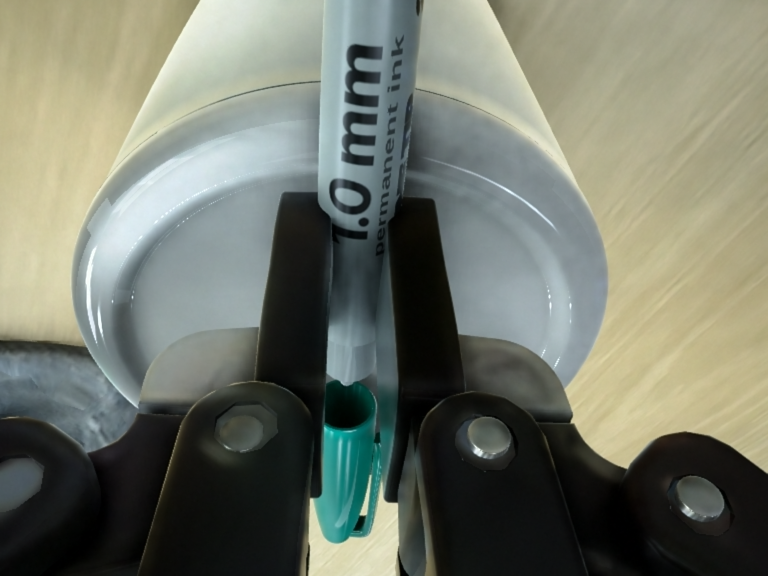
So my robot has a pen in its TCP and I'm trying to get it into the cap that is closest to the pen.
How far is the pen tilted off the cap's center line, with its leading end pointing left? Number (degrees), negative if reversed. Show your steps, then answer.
Leading end at (347, 382)
50 mm back along its center line: (362, 151)
If it were straight, that would be at (360, 143)
The difference has a component of 3.1 px right
At about 7.74 px/mm, that's 3.1 / 7.74 = 0.4 mm
Its rear end leans asin(0.4 / 50) = 0° that way
So: 0

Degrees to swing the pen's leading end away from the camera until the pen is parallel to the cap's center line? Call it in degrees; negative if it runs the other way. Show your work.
Leading end at (347, 382)
50 mm back along its center line: (362, 151)
If it were straight, that would be at (360, 143)
The difference has a component of 7.8 px closer to the camera
At about 4.25 px/mm, that's 7.8 / 4.25 = 1.8 mm
Its rear end leans asin(1.8 / 50) = 2° that way, so its leading end points farther from the camera
So: -2

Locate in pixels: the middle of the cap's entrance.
(344, 404)

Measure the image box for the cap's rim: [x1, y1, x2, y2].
[315, 381, 372, 428]

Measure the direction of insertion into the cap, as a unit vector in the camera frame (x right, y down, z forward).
[-0.07, 0.72, 0.69]

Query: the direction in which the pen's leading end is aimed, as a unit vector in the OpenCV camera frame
[-0.08, 0.69, 0.72]

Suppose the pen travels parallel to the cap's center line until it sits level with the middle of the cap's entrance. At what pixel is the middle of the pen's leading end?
(345, 405)
